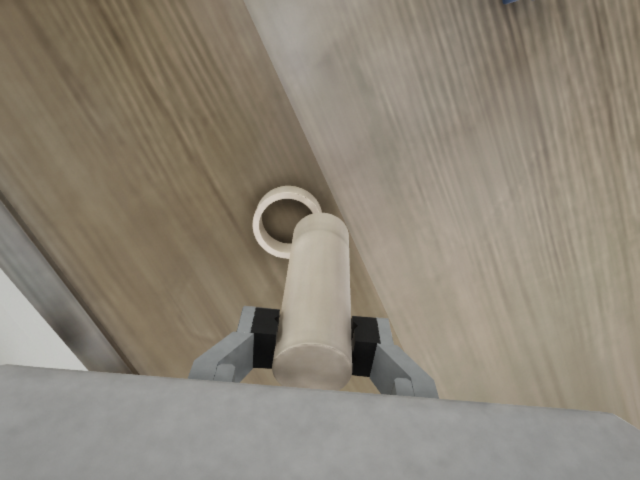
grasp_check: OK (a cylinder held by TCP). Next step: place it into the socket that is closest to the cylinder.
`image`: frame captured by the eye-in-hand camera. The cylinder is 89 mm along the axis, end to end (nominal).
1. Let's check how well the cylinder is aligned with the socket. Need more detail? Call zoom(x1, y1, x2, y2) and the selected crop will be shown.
zoom(180, 130, 460, 410)
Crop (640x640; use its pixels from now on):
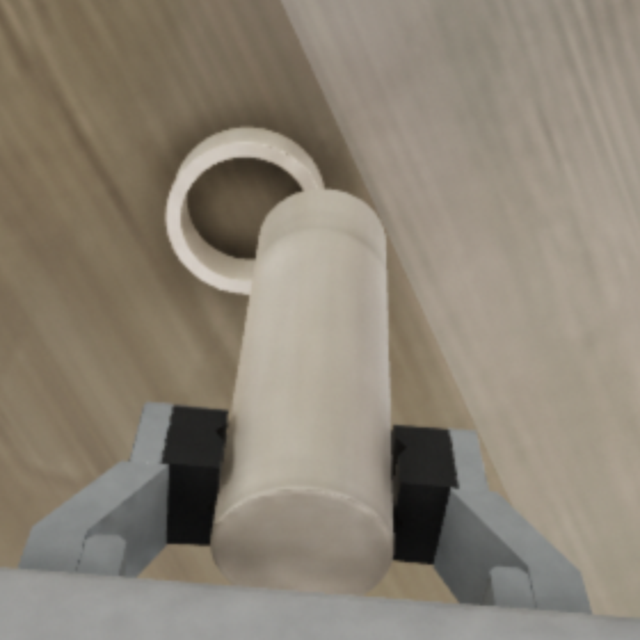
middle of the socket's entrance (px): (246, 220)
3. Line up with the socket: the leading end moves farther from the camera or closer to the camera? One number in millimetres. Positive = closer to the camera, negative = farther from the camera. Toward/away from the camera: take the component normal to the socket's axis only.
-3.5
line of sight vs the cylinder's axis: 34°
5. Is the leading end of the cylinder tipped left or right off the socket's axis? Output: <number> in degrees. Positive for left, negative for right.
-1
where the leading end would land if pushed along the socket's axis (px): (321, 214)
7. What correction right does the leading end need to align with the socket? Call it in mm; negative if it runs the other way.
-18.7
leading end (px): (322, 241)
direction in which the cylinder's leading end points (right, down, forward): [0.03, -0.56, 0.83]
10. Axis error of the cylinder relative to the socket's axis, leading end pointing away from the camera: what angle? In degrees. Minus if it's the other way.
-12
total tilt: 12°
